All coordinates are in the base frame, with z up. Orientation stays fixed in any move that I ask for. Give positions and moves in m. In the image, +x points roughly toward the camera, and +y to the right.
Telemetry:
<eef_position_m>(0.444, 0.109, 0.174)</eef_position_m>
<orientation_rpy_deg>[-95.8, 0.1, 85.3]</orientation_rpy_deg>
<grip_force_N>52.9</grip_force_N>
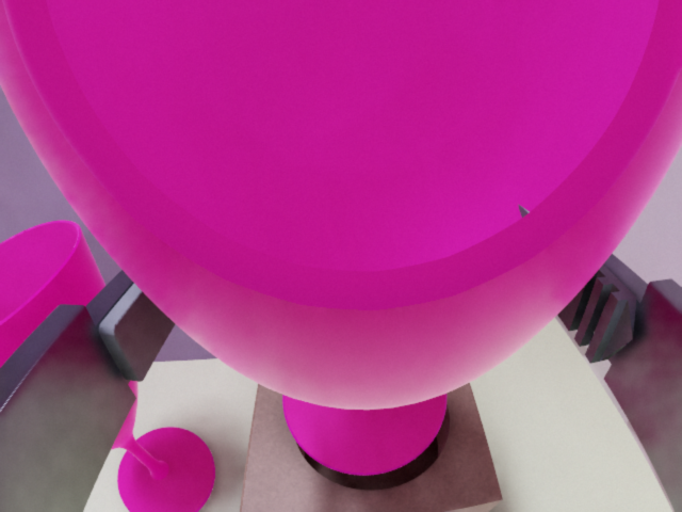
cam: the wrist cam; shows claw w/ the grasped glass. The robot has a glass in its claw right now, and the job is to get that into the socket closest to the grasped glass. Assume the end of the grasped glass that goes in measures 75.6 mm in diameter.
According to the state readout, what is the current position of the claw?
(0.444, 0.109, 0.174)
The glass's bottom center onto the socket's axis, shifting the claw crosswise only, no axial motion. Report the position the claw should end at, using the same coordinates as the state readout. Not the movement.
(0.448, 0.112, 0.174)
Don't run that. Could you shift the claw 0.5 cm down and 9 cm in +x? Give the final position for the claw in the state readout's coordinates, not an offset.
(0.534, 0.109, 0.169)
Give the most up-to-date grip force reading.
52.9 N
